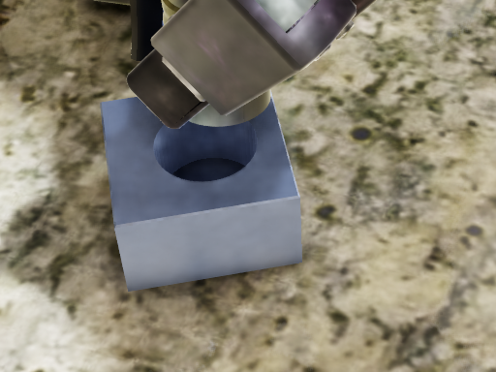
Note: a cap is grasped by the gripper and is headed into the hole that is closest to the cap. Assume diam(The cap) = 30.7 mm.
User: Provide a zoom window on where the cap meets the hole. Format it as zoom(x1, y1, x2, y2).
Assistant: zoom(70, 50, 300, 280)
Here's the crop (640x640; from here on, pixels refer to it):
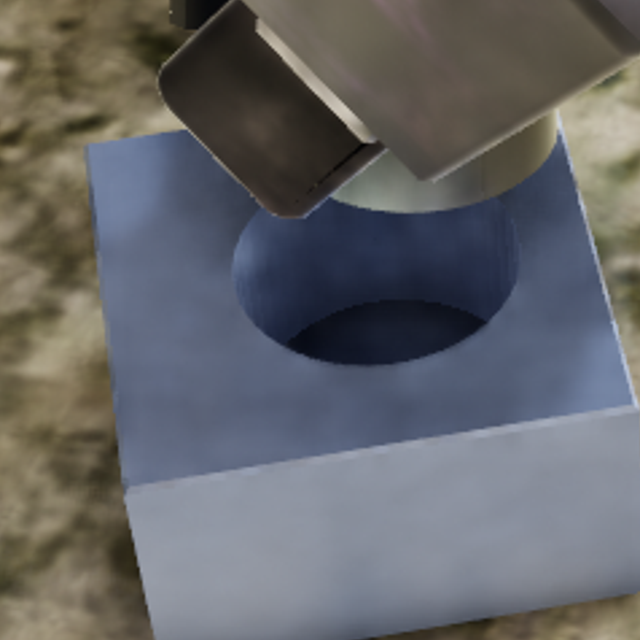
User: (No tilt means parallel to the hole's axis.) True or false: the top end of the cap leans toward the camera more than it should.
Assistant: False
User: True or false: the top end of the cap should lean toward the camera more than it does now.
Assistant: True
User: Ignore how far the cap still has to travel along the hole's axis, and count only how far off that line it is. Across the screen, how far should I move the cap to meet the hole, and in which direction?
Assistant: 5.9 mm to the left
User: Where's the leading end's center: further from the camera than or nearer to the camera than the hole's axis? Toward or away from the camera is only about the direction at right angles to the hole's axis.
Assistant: further
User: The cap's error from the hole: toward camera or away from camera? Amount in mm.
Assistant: Away from camera, 11.7 mm.
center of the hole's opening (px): [376, 259]
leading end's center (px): [416, 127]
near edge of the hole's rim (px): [387, 364]
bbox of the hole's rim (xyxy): [232, 159, 520, 365]
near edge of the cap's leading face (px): [427, 211]
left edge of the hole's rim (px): [232, 274]
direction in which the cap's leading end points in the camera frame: [0.02, 0.77, 0.64]
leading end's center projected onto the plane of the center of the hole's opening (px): [421, 179]
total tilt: 8°
